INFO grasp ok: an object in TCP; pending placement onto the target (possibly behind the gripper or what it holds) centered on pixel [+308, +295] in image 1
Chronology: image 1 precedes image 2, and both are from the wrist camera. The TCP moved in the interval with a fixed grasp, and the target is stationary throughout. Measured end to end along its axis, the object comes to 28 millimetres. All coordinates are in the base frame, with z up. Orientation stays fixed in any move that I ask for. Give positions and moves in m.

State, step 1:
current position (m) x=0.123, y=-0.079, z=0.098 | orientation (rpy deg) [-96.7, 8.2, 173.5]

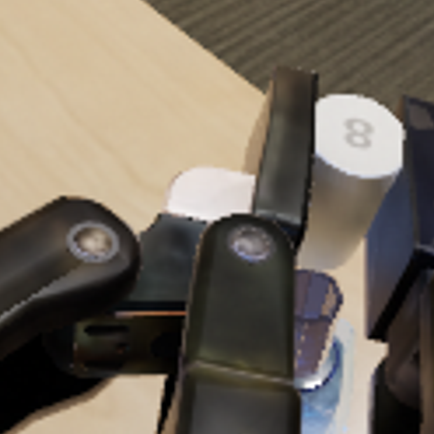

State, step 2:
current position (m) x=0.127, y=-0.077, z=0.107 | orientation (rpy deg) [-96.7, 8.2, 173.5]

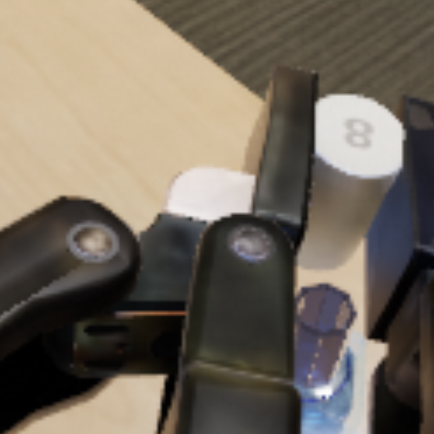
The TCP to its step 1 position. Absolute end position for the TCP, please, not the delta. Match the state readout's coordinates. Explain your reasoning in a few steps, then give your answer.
Now at x=0.127, y=-0.077, z=0.107
Move by x=-0.004, y=-0.002, z=-0.009
x: 0.127 - 0.004 = 0.123
y: -0.077 - 0.002 = -0.079
z: 0.107 - 0.009 = 0.098
Final answer: x=0.123, y=-0.079, z=0.098
